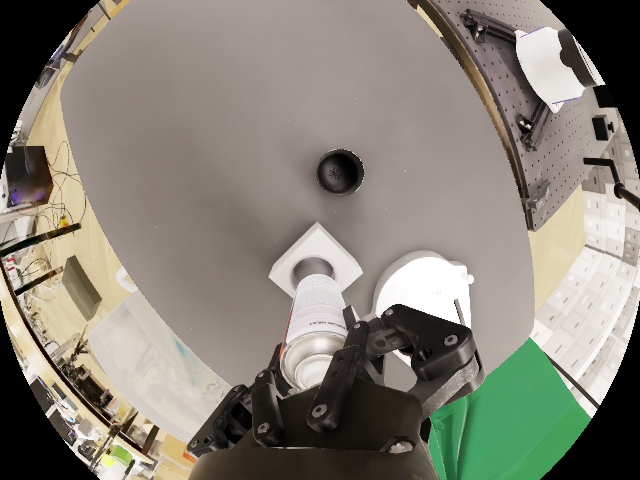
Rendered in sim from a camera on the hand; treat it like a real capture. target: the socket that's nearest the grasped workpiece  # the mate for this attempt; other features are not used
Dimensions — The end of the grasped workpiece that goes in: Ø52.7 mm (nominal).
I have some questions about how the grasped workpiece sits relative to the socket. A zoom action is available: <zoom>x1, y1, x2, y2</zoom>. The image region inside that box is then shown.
<zoom>190, 260, 410, 480</zoom>
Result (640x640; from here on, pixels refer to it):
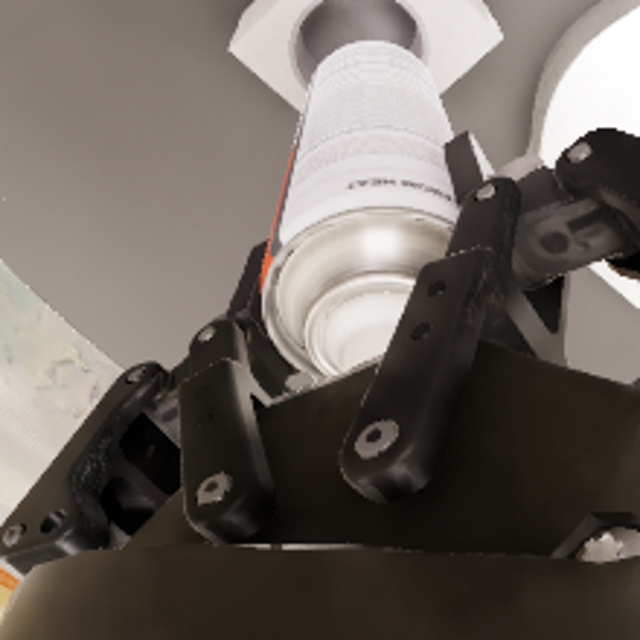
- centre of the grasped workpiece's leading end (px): (371, 100)
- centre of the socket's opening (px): (359, 51)
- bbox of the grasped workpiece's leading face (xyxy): [308, 39, 434, 157]
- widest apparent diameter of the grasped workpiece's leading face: 126 px
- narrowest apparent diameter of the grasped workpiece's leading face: 118 px
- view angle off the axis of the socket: 24 deg
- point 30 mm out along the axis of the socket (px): (360, 84)
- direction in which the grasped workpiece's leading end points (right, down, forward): [-0.02, -0.09, 1.00]

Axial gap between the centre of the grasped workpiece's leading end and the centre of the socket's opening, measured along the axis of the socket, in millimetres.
Hard to tell from this far: probably 0 to 28 mm. A closer look would help.
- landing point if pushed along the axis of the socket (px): (370, 87)

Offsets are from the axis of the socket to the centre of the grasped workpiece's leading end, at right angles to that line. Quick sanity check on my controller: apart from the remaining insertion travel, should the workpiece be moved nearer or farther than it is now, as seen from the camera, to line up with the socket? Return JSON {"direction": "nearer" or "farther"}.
{"direction": "nearer"}

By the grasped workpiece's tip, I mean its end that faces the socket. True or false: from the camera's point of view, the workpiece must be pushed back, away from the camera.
False

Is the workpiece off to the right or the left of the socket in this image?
The right

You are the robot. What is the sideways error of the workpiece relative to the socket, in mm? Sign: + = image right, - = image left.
+4.0 mm

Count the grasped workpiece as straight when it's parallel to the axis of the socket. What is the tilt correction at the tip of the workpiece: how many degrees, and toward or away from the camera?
9° toward the camera

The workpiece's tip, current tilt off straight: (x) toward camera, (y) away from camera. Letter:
y

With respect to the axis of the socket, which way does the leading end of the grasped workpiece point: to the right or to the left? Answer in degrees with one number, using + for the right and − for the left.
1
